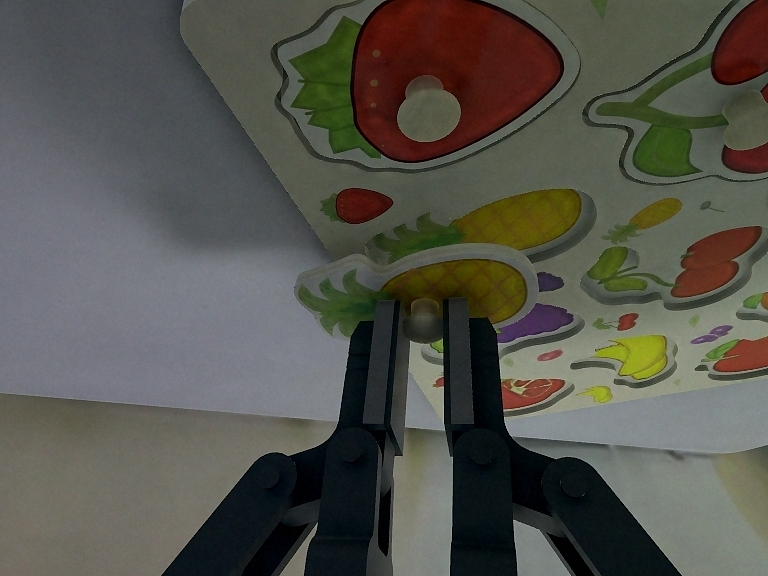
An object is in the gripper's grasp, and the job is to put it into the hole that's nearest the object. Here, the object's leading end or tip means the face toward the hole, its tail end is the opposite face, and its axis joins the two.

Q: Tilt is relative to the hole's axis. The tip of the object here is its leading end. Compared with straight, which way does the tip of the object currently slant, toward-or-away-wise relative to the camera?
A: Away from the camera
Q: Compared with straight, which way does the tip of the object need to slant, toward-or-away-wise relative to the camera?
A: Toward the camera
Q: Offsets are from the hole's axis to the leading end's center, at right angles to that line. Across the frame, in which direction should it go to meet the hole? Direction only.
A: right
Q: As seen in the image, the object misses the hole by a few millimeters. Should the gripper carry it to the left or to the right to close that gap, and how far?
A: To the right, 21.2 mm
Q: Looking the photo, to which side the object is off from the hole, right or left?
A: Left
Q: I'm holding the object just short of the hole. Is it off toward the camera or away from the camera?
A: It's off toward the camera.
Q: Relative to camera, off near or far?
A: Near
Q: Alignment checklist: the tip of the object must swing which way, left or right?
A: left
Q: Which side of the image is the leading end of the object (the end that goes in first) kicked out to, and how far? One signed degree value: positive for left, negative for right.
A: -7°
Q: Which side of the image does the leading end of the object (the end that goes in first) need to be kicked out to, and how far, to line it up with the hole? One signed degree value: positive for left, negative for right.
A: 7°
